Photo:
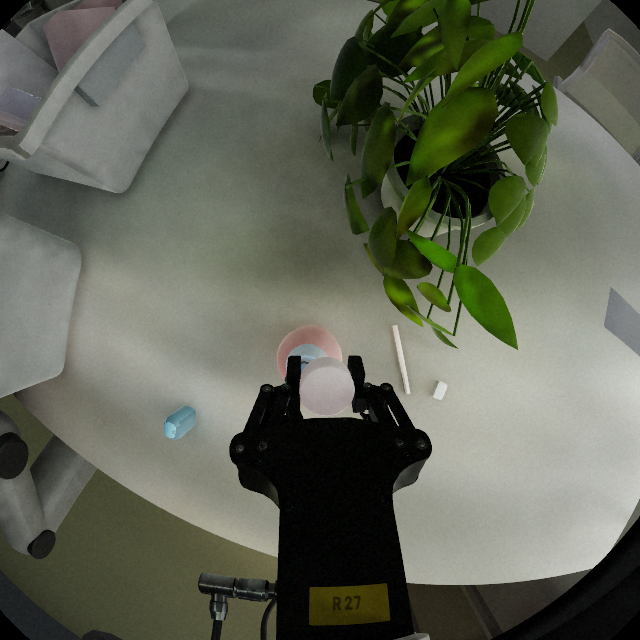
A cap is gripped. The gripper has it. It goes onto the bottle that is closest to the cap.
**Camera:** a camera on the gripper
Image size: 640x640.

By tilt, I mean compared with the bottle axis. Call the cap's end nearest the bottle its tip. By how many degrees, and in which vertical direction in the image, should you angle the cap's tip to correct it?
10.3° down
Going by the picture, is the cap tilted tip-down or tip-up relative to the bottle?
tip-up
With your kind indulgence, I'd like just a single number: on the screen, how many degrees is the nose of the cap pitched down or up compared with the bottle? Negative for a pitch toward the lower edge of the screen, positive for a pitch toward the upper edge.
+10.3°
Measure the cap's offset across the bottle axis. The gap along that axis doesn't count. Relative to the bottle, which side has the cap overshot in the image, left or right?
Right
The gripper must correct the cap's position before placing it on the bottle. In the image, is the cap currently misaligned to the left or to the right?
To the right
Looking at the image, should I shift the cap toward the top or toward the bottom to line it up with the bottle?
Shift it toward the bottom of the image.
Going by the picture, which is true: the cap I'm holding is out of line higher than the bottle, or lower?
higher
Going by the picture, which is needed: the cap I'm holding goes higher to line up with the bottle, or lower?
lower
